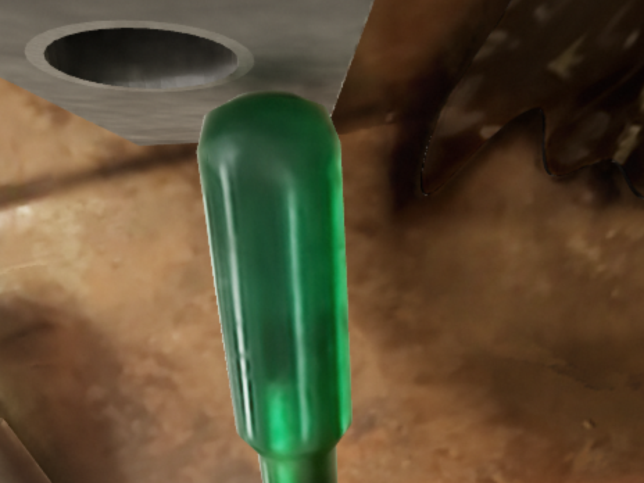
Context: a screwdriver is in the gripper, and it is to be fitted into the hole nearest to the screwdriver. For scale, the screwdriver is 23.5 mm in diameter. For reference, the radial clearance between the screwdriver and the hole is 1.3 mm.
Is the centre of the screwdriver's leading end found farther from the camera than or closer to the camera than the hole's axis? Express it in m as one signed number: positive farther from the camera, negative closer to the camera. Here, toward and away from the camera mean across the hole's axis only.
0.0048

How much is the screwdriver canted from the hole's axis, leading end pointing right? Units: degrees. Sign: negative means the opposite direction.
-1

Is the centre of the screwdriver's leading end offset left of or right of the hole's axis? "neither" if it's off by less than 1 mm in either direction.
right

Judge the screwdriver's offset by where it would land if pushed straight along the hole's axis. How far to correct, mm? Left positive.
17.0 mm
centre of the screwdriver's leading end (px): [264, 94]
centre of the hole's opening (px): [146, 63]
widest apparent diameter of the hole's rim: 195 px
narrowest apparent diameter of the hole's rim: 60 px
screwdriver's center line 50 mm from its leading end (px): [290, 387]
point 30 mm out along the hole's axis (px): [175, 275]
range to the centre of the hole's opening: 8.4 cm
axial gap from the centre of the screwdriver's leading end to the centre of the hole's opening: 0.0031 m
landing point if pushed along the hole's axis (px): [262, 72]
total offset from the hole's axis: 0.0177 m
